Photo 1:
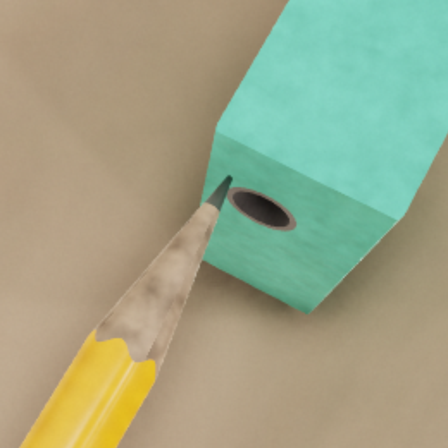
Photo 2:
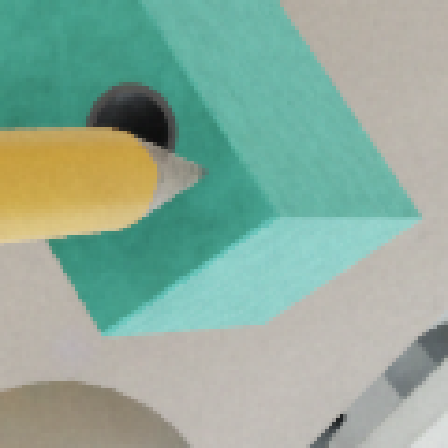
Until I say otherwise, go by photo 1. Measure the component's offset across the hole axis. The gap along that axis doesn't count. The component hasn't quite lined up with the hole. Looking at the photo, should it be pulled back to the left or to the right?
It should be pulled back to the right.
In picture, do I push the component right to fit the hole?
Yes
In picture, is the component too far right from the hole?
No
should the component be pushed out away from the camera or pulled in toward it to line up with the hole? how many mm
pushed out away from the camera, 6 mm
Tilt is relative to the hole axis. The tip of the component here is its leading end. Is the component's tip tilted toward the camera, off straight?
No.
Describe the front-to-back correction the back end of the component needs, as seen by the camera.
Leaning away from the camera
